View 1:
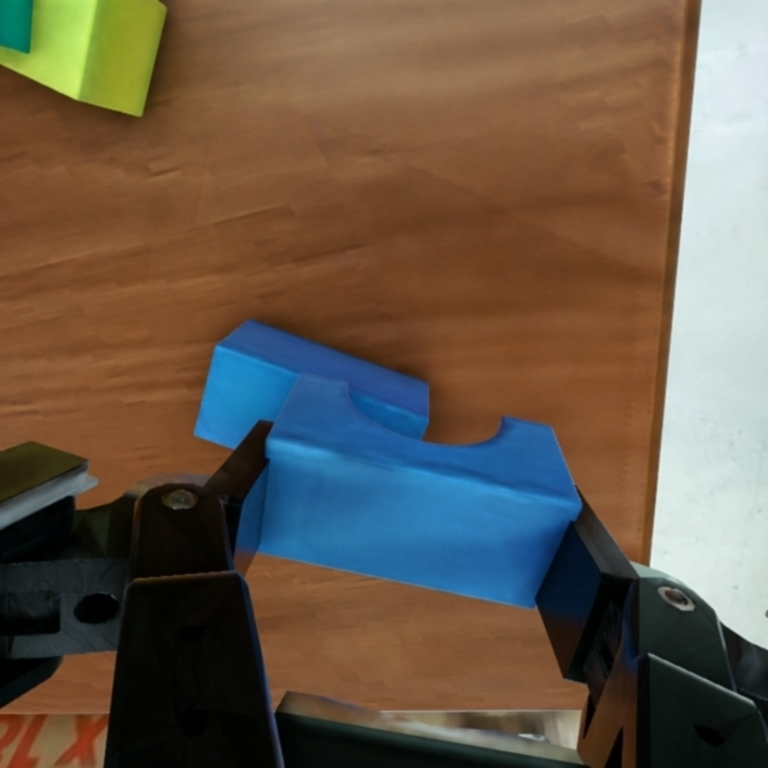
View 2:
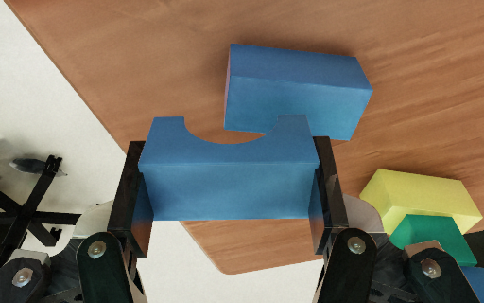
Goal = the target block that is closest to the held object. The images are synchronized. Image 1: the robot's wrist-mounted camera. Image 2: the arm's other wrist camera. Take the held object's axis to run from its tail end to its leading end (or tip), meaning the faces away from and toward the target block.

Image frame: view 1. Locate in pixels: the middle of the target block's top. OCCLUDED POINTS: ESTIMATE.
x=308, y=428

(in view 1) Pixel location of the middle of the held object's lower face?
x=413, y=448

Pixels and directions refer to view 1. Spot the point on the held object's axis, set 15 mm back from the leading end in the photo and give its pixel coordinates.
x=411, y=486

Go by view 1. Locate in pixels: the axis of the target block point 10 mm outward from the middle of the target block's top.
x=300, y=446

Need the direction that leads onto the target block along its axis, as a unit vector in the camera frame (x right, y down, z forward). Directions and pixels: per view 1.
[0.08, -0.36, 0.93]

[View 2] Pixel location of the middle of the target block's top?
x=295, y=111

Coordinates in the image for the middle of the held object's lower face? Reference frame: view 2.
x=231, y=143

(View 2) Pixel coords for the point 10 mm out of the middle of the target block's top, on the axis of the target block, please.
x=298, y=126

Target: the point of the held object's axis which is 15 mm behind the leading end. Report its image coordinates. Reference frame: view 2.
x=230, y=167

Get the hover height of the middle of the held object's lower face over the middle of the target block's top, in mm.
11.9

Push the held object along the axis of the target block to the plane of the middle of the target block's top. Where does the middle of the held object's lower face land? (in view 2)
x=231, y=125

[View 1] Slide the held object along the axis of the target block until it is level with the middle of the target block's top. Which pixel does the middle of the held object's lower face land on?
x=414, y=427

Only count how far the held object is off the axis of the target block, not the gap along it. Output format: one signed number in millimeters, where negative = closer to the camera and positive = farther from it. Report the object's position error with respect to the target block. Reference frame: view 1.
-8.6

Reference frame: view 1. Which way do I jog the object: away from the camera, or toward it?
away

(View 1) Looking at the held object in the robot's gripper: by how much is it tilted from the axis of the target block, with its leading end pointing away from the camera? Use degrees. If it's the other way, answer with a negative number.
-5

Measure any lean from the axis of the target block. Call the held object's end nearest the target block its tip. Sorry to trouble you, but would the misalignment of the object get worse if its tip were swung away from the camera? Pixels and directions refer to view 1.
No

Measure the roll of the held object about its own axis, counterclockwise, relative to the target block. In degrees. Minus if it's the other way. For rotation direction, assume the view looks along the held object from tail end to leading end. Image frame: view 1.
+8

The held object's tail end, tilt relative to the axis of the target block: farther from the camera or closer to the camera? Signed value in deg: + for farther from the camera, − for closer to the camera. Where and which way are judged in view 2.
-5
